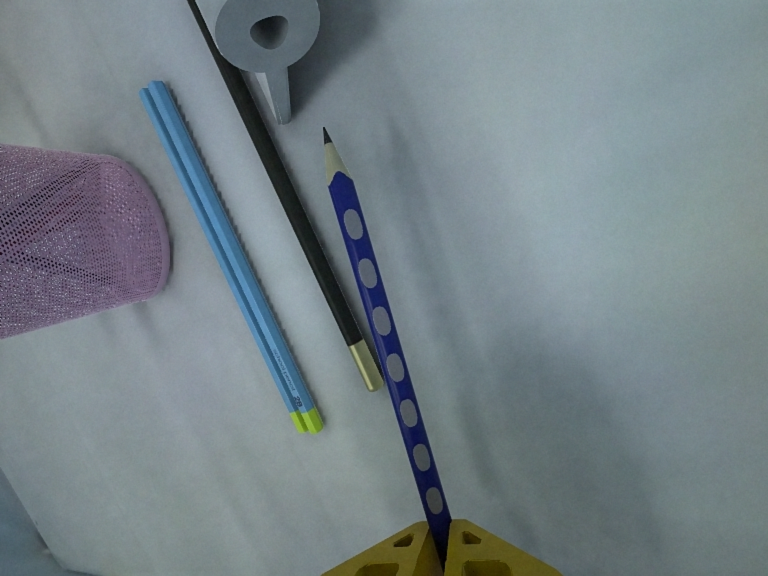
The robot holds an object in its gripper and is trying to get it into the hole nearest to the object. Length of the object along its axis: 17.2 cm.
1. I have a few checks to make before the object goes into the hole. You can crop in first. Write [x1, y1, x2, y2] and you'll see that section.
[180, 0, 430, 250]
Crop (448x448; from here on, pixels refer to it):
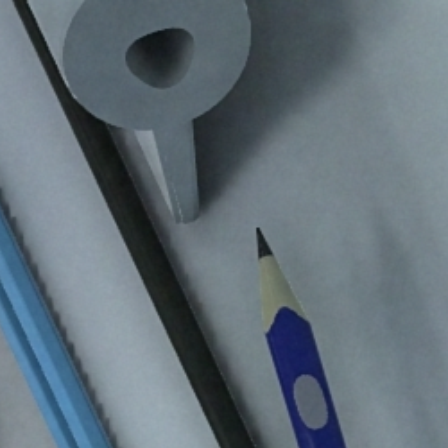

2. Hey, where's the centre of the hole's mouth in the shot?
(162, 59)

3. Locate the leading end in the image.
(257, 228)

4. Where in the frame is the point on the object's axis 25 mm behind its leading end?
(304, 387)

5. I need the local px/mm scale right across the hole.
7.4

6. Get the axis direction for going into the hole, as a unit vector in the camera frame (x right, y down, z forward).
[-0.41, -0.91, -0.07]

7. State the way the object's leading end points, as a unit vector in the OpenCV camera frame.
[-0.28, -0.96, -0.08]

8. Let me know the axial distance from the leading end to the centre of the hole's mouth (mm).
21 mm

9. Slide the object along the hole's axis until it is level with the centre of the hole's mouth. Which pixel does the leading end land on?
(197, 92)

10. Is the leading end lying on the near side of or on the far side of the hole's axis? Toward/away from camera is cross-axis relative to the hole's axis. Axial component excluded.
Far side

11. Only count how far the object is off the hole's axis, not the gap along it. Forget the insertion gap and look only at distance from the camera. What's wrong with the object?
Too far from the camera.

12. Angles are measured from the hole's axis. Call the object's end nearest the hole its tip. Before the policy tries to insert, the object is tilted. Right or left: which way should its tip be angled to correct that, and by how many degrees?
Left, 7.9 degrees

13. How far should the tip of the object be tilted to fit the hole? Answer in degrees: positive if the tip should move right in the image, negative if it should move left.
-7.9°

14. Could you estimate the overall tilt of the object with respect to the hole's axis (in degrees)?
7.9°
